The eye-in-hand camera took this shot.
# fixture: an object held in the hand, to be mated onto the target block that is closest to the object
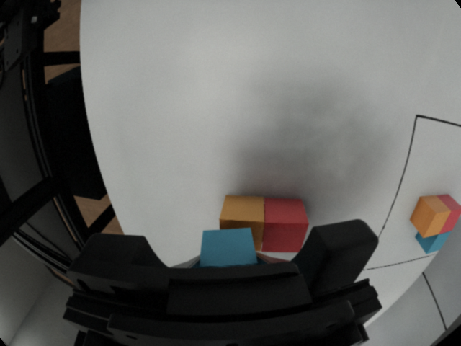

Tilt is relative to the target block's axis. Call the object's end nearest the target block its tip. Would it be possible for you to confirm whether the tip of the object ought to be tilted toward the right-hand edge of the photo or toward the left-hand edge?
It ought to be tilted toward the right-hand edge.

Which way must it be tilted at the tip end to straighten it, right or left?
right

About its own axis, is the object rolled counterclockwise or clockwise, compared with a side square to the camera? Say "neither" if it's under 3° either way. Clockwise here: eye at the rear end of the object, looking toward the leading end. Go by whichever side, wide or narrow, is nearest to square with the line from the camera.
neither

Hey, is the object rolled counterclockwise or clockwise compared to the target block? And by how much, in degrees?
2° counterclockwise

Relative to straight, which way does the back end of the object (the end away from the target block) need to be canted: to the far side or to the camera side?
Far side

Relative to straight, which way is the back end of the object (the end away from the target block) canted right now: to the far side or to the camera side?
Camera side

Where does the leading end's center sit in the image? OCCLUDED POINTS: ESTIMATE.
[228, 246]

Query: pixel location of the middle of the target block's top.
[241, 236]

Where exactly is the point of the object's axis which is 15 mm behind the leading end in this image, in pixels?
[228, 258]

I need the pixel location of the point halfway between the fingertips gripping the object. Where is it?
[226, 256]

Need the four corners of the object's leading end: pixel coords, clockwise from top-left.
[202, 230], [250, 227], [250, 259], [208, 261]

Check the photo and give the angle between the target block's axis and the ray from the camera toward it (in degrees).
45

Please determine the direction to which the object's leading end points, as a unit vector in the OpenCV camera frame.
[-0.04, -0.39, 0.92]

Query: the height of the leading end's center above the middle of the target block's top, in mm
13.1

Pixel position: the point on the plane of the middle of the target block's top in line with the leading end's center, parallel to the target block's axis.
[230, 235]

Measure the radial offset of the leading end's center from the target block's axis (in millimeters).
10.5

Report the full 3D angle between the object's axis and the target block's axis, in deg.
10
